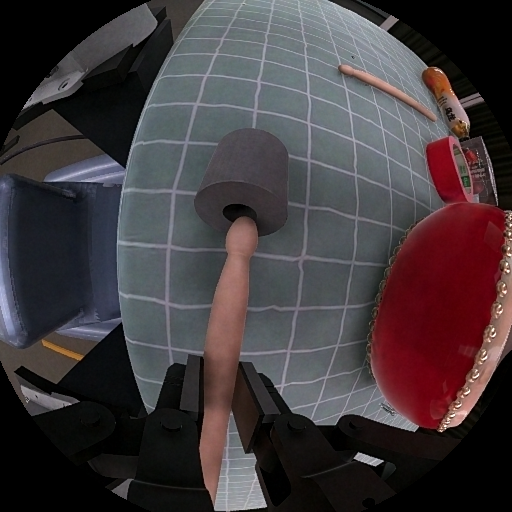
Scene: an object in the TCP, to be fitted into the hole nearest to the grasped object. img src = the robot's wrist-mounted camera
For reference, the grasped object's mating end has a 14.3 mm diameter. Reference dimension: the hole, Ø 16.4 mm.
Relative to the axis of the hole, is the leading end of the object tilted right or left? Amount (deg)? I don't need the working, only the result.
Right, 1 degree
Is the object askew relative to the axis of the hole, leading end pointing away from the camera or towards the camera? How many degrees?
Towards, 8 degrees
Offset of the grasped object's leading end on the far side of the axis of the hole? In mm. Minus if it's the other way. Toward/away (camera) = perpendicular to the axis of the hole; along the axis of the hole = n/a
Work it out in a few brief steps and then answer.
Leading end at (246, 218), hole at (239, 214)
Gap along the axis ≈ 1.2 mm
Pushed straight in, it lands at (246, 216)
Its miss has a component of 0.1 px away from the camera
Scale that way ≈ 1.2 px/mm
Offset = 0.1 / 1.2 = 0.1 mm
Answer: 0.1
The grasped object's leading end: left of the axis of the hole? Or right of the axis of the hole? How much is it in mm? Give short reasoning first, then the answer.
Leading end at (246, 218), hole at (239, 214)
Gap along the axis ≈ 1.2 mm
Pushed straight in, it lands at (246, 216)
Its miss has a component of 7.3 px right
Scale that way ≈ 2.13 px/mm
Offset = 7.3 / 2.13 = 3.4 mm
Answer: Right, 3.4 mm
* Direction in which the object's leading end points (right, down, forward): [0.16, -0.95, 0.26]
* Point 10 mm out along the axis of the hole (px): (236, 232)
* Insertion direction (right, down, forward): [0.12, -0.91, 0.39]
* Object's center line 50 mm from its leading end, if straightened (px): (228, 329)
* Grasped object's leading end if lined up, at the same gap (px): (239, 216)
